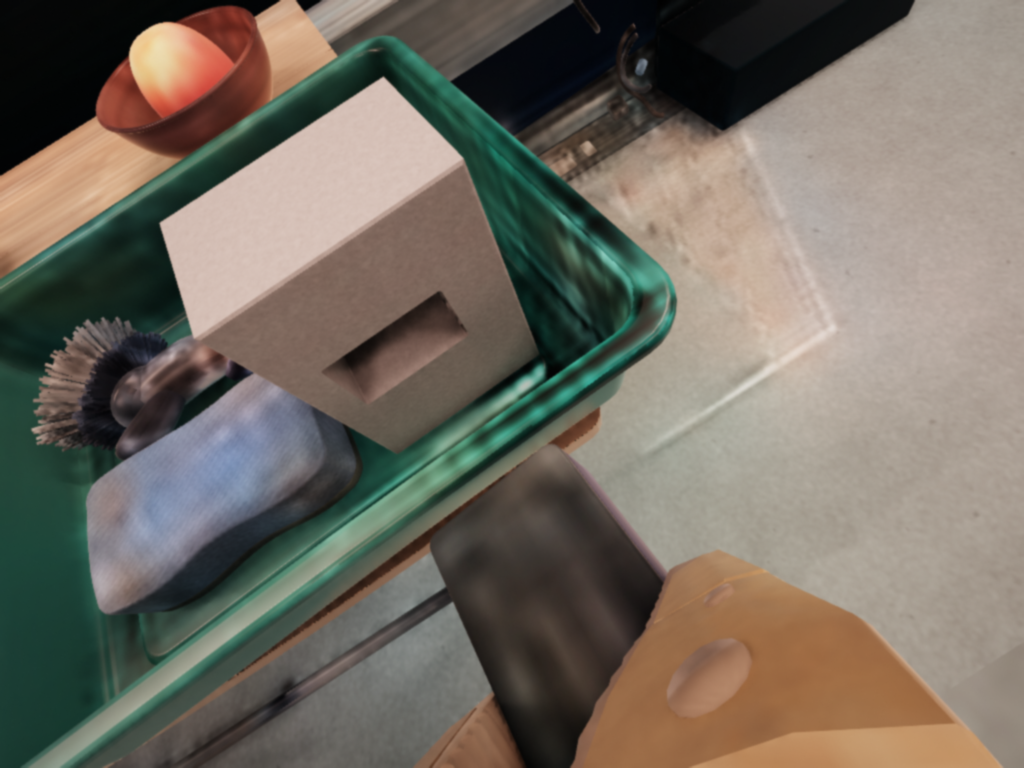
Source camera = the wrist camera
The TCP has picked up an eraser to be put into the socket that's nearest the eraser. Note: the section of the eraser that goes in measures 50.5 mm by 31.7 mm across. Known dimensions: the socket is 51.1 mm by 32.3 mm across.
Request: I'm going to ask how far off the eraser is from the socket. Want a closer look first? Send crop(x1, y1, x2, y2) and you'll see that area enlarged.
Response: crop(210, 188, 790, 768)
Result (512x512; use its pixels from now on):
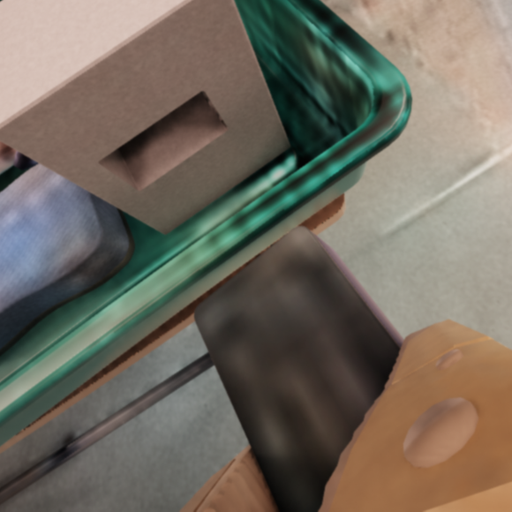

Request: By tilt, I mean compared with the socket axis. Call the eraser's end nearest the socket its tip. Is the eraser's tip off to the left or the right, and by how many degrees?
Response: The right, 2°

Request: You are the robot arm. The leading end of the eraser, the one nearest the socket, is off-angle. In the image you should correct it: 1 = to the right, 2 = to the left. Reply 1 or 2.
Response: 2

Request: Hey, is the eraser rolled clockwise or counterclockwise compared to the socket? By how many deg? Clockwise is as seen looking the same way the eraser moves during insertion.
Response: Counterclockwise, 9°

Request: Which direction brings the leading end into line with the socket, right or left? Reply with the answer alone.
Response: Left

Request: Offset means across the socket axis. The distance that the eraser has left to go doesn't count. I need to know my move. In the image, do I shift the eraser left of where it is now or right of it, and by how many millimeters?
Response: Left of it, 5.1 mm

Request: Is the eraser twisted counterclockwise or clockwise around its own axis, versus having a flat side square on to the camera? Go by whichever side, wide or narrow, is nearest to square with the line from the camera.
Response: Counterclockwise

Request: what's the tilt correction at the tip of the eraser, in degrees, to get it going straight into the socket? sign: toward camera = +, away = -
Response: +7°

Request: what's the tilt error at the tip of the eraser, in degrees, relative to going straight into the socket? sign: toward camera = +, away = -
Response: -7°

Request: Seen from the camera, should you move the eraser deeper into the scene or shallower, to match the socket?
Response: Shallower

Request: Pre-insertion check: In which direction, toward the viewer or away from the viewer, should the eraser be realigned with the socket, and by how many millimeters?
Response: Toward the viewer, 6.3 mm

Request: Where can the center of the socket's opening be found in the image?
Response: (169, 144)

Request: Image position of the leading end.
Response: (264, 274)

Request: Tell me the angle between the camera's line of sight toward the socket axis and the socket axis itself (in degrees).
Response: 52°

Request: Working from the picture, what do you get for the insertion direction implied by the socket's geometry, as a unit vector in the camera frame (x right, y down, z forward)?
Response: [-0.53, -0.72, 0.46]

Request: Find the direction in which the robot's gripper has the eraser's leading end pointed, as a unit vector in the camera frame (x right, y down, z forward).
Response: [-0.48, -0.67, 0.57]

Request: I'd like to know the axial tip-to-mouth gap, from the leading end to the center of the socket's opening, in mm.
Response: 69.3 mm

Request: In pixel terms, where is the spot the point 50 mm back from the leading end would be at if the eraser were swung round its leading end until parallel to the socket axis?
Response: (347, 407)

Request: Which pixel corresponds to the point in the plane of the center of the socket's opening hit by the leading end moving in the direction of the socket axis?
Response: (183, 146)
